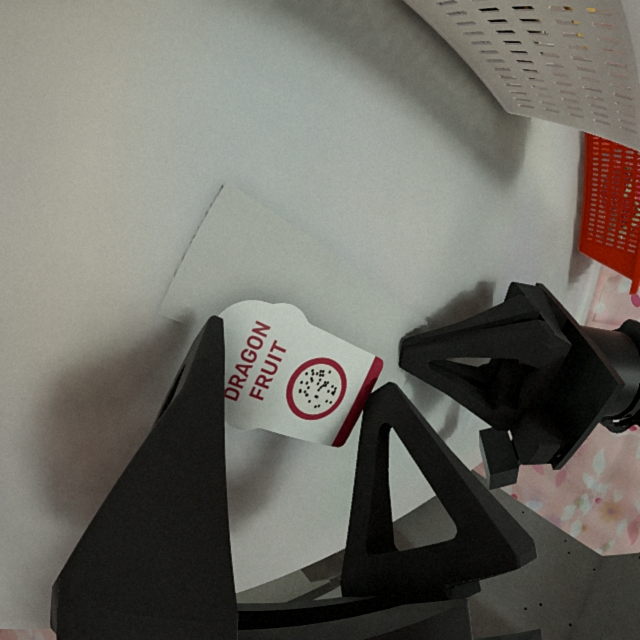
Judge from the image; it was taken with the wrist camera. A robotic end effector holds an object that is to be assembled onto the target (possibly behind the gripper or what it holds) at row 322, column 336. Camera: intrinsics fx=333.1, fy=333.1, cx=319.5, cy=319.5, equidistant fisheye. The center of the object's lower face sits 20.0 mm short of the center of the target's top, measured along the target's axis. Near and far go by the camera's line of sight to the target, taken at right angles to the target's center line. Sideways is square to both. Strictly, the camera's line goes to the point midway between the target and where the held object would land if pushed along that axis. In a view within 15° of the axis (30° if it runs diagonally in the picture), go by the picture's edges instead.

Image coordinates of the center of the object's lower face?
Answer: [292, 379]
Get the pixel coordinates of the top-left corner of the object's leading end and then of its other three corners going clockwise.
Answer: [229, 284], [385, 360], [342, 449], [179, 399]
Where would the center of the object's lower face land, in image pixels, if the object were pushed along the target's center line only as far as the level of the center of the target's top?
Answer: [266, 354]
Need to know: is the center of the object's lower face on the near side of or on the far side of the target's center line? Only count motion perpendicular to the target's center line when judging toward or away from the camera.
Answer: Near side
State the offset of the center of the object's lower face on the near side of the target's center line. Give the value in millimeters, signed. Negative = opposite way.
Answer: 19.7
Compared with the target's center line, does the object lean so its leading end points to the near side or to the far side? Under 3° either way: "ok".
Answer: Far side
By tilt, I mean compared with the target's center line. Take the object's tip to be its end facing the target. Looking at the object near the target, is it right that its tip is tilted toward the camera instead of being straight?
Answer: No
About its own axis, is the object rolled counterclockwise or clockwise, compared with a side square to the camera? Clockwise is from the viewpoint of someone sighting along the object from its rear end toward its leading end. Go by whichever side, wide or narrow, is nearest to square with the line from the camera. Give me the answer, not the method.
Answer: Counterclockwise
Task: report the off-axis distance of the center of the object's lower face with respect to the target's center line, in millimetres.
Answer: 33.4 mm
